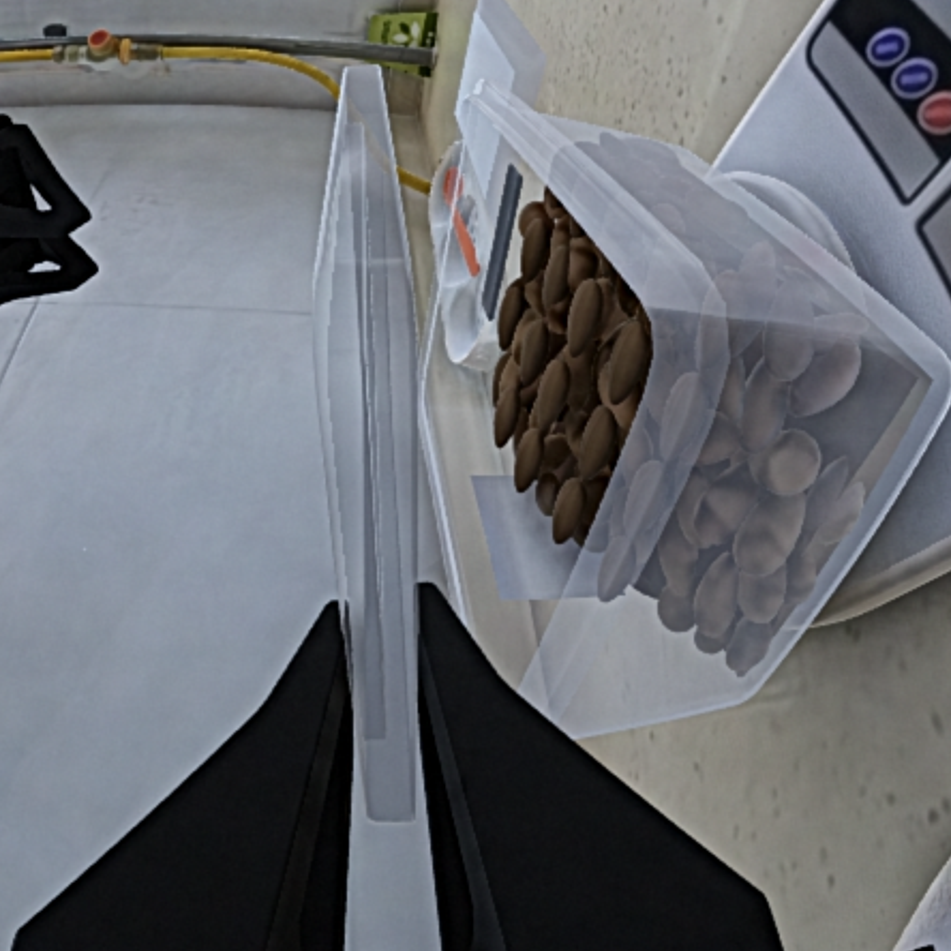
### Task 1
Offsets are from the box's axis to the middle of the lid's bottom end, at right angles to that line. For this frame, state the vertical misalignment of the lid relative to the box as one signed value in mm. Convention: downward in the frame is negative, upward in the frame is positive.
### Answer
-3.0 mm

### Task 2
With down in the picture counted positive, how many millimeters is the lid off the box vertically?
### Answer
3.0 mm

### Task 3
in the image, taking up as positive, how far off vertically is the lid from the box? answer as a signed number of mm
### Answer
-3.0 mm

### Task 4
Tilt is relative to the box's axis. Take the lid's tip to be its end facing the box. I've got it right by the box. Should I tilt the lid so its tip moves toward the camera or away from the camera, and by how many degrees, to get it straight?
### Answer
Tip away from the camera, 7°

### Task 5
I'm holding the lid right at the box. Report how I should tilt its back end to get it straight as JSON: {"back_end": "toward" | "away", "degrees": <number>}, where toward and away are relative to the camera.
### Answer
{"back_end": "toward", "degrees": 7}

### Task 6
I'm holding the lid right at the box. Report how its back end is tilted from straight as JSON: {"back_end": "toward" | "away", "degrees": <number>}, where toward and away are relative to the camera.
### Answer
{"back_end": "away", "degrees": 7}

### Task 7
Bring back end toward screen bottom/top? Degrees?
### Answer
Toward screen top, 6°

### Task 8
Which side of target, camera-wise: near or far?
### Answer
Near.

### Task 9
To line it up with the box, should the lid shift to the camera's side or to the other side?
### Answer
the other side
